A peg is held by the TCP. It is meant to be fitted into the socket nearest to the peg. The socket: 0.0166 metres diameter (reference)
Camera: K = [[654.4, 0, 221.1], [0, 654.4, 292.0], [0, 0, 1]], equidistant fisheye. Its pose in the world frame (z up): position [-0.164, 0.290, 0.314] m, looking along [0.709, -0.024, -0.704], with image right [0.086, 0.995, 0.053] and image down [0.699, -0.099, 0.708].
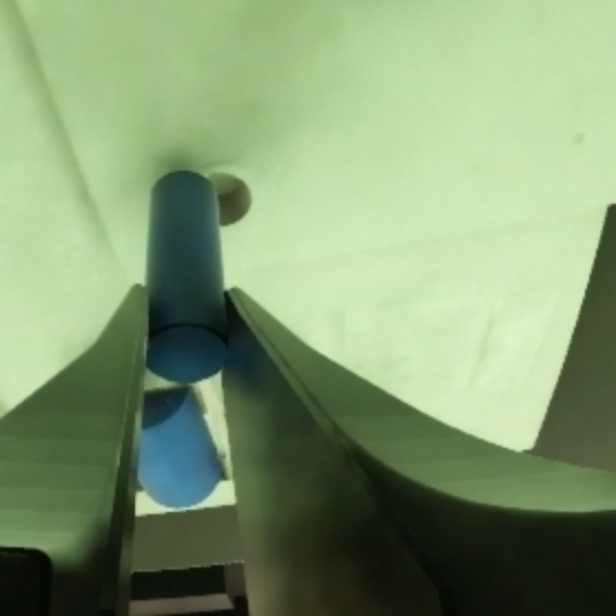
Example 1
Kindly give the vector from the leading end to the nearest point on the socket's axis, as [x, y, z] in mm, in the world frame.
[6.6, 7.9, 0.0]
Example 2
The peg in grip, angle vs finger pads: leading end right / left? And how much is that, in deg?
1 deg right
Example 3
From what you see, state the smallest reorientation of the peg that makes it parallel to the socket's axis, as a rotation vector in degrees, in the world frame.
[0, 3, 0]
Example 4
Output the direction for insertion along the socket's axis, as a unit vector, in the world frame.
[0.00, 0.00, -1.00]
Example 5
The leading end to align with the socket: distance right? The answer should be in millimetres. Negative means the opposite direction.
8.3
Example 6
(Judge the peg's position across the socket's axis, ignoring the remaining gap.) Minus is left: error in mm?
-8.3 mm
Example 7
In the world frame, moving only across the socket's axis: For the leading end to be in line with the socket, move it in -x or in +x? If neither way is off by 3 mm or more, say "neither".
+x
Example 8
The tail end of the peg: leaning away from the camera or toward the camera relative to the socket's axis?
toward
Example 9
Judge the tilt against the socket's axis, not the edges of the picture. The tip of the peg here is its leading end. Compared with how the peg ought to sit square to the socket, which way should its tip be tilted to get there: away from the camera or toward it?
Toward it
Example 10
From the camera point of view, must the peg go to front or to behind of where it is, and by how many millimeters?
To behind, 6.0 mm
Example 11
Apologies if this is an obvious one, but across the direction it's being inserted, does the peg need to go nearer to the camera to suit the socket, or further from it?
further
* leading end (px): (183, 198)
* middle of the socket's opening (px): (218, 201)
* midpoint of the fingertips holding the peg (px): (180, 300)
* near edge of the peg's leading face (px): (181, 169)
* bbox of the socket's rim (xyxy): [184, 173, 251, 226]
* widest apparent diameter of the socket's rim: 67 px
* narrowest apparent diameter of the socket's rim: 53 px
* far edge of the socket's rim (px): (218, 227)
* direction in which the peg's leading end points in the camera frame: [-0.05, -0.67, 0.74]
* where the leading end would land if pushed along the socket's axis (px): (183, 183)
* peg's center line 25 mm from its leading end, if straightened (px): (184, 270)
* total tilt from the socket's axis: 3 deg
